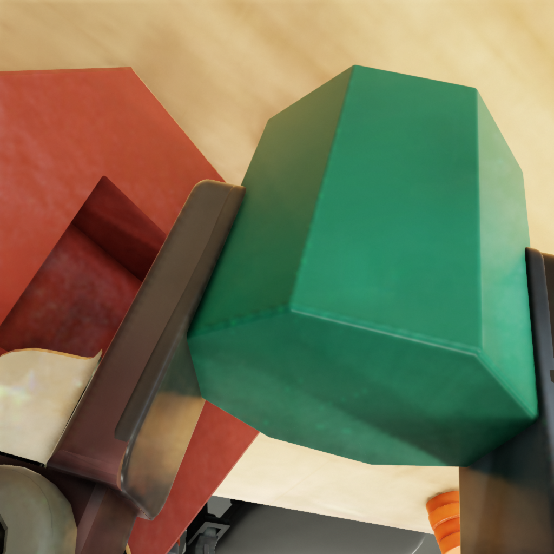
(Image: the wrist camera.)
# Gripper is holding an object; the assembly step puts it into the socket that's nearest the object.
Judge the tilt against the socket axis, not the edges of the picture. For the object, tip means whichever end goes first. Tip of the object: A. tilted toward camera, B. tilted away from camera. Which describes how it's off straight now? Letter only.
B

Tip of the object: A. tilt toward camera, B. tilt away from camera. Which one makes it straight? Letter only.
A

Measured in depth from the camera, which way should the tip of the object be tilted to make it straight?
Toward the camera

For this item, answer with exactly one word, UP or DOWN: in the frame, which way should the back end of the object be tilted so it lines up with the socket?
DOWN

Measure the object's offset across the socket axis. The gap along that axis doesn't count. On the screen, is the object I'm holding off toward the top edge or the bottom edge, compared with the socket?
bottom

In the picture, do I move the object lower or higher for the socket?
Move it higher in the picture.

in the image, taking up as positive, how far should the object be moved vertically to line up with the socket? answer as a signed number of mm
+3.5 mm
